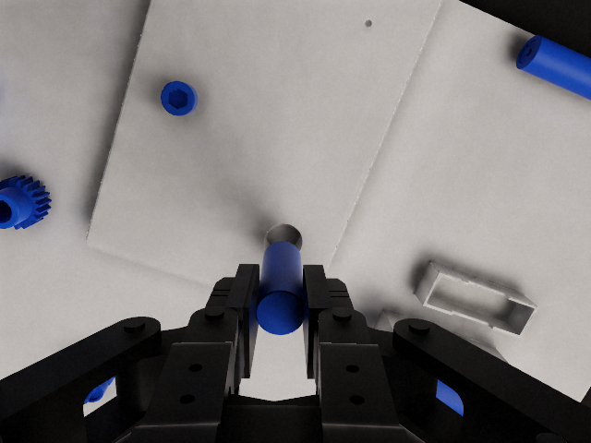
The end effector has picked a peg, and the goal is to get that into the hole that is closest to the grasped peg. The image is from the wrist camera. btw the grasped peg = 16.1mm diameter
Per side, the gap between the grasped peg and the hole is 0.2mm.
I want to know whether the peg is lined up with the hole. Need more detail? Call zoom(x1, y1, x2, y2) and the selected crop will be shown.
zoom(200, 160, 360, 320)
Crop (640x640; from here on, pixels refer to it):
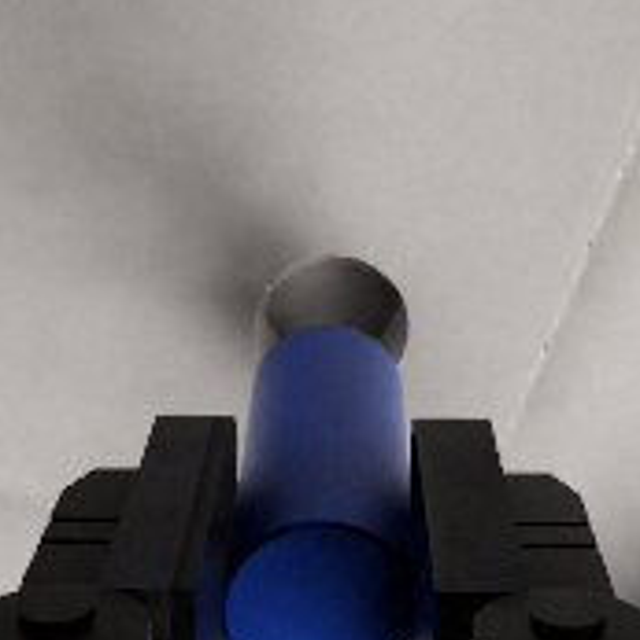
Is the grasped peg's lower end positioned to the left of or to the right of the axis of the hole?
Left
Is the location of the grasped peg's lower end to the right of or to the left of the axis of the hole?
Left
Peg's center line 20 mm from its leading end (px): (325, 469)
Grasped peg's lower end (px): (327, 393)
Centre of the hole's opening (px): (332, 327)
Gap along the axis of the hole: 10.4 mm
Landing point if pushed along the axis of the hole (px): (326, 360)
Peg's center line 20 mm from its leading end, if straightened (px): (331, 468)
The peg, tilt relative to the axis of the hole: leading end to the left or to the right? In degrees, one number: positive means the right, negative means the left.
2
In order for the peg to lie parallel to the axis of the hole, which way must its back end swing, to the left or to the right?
Right
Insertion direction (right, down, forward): [-0.05, -0.28, 0.96]
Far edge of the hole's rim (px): (336, 398)
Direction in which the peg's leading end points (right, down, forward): [-0.02, -0.28, 0.96]
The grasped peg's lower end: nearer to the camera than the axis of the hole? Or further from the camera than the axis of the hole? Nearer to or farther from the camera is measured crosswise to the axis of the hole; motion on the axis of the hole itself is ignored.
Further
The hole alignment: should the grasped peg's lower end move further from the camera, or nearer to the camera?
Nearer
